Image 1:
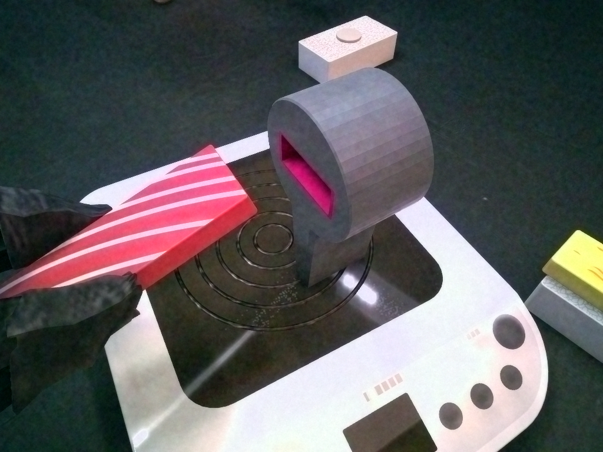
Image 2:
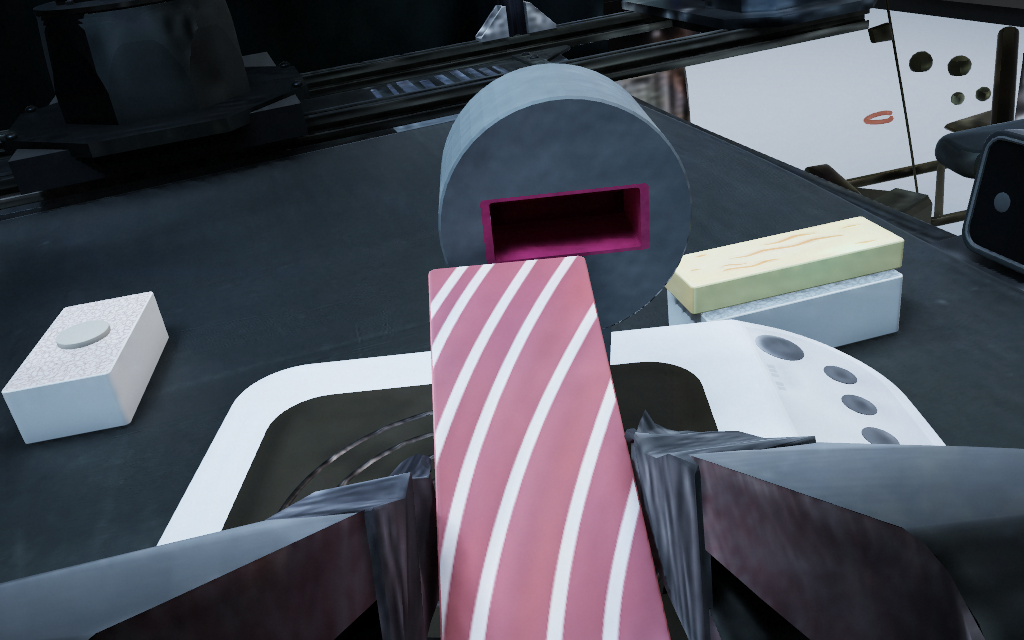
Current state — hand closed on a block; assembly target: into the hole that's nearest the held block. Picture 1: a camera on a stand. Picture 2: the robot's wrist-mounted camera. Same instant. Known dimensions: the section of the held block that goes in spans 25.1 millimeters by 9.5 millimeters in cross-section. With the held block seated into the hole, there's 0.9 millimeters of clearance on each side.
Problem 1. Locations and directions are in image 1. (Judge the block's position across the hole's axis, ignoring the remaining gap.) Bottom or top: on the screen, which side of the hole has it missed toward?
top
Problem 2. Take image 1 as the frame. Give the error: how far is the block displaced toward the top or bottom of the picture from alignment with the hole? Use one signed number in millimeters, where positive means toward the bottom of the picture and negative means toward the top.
-7.6 mm
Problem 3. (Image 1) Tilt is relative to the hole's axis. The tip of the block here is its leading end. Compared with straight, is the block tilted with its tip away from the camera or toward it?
It's tilted with its tip toward the camera.
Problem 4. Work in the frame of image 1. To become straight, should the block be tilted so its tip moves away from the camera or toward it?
It should be tilted so its tip moves away from the camera.
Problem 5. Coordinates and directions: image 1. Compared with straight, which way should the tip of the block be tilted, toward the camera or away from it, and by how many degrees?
Away from the camera, 13°
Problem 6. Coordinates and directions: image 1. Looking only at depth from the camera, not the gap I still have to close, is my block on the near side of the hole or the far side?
It's on the far side.
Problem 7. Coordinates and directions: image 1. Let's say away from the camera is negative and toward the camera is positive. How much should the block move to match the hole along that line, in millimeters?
+9.2 mm
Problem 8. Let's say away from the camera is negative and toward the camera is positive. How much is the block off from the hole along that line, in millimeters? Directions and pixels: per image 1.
-9.2 mm
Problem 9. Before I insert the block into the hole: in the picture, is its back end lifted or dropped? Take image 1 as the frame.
Dropped
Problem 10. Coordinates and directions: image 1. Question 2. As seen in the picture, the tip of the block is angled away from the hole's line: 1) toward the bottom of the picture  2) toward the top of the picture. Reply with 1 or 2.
2
